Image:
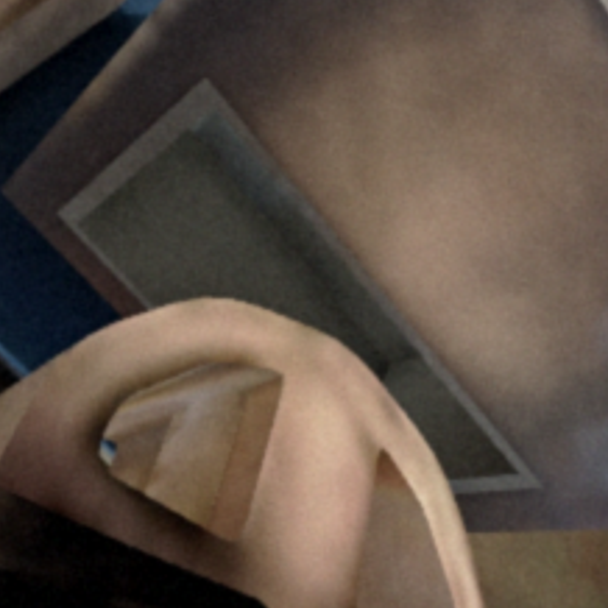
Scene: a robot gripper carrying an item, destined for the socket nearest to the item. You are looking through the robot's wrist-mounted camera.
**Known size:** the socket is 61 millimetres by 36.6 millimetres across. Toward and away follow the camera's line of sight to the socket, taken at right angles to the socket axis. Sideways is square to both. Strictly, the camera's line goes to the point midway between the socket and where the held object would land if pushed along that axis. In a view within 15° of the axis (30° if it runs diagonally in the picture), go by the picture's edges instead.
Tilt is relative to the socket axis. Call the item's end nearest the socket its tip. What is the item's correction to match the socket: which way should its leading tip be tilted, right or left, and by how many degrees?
Right, 14 degrees

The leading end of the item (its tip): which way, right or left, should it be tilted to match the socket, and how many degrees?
Right, 14°

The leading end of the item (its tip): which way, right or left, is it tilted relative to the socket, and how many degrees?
Left, 14°
